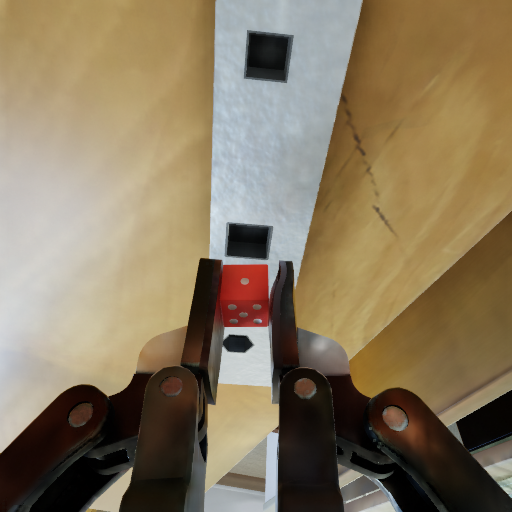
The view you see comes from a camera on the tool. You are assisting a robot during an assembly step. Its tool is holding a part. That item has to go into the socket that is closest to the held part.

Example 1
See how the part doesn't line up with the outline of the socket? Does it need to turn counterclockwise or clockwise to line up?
clockwise

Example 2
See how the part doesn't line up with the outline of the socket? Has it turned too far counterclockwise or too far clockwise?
counterclockwise

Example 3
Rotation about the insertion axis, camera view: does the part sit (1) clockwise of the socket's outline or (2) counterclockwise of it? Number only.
2

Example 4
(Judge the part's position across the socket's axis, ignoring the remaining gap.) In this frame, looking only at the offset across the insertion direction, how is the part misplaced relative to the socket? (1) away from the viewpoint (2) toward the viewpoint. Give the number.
2

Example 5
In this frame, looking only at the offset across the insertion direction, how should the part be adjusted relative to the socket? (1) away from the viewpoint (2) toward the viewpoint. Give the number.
1

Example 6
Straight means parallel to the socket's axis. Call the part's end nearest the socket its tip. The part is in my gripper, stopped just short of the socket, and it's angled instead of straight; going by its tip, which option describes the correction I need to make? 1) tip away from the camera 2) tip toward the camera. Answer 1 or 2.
1

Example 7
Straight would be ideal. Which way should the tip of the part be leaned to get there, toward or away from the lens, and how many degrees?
Away from the lens, 4°

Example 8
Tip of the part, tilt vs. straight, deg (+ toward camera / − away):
4°
